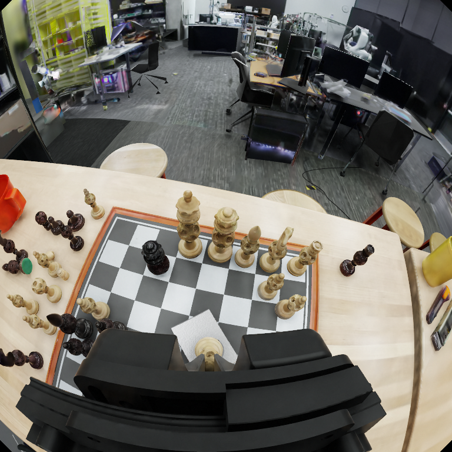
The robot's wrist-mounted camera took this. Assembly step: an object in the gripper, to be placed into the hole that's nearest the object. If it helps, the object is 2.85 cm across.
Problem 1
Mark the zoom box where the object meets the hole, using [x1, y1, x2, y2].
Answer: [150, 300, 250, 400]
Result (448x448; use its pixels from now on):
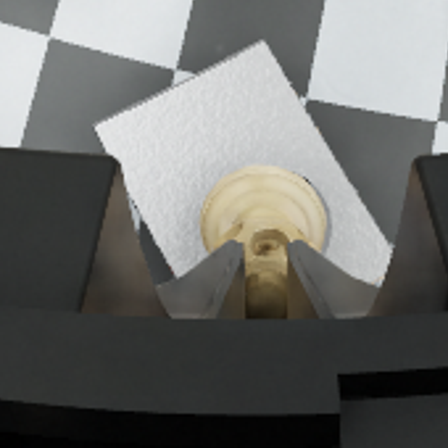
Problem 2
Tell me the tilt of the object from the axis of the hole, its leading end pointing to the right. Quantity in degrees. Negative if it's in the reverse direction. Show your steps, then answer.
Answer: Leading end at [262, 224]
50 mm back along its center line: [264, 280]
If it were straight, that would be at [266, 223]
The difference has a component of 1.0 px to the left
At about 5.71 px/mm, that's 1.0 / 5.71 = 0.2 mm
Its rear end leans asin(0.2 / 50) = 0° that way
=> 0
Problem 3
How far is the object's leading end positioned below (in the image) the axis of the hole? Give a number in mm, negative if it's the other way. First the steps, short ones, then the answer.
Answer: Leading end at [262, 224], hole at [268, 227]
Gap along the axis ≈ 15.2 mm
Pushed straight in, it lands at [261, 224]
Its miss has a component of 2.8 px toward the top of the picture
Scale that way ≈ 3.94 px/mm
Offset = 2.8 / 3.94 = 0.7 mm
=> -0.7
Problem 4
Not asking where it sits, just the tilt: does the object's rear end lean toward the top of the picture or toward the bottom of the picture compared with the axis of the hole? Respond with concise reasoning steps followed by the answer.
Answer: Leading end at [262, 224]
50 mm back along its center line: [264, 280]
If it were straight, that would be at [266, 223]
The difference has a component of 56.6 px toward the bottom of the picture
At about 5.36 px/mm, that's 56.6 / 5.36 = 10.6 mm
Its rear end leans asin(10.6 / 50) = 12° that way, so its leading end points toward the top of the picture
=> Down
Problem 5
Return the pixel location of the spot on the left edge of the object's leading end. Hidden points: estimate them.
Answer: [198, 221]
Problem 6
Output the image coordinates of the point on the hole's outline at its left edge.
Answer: [204, 224]
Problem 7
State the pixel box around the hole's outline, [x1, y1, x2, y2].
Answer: [206, 167, 331, 287]
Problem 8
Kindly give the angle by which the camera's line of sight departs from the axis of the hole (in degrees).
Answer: 1°
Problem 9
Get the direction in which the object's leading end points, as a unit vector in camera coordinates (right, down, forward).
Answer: [-0.09, 0.36, 0.93]
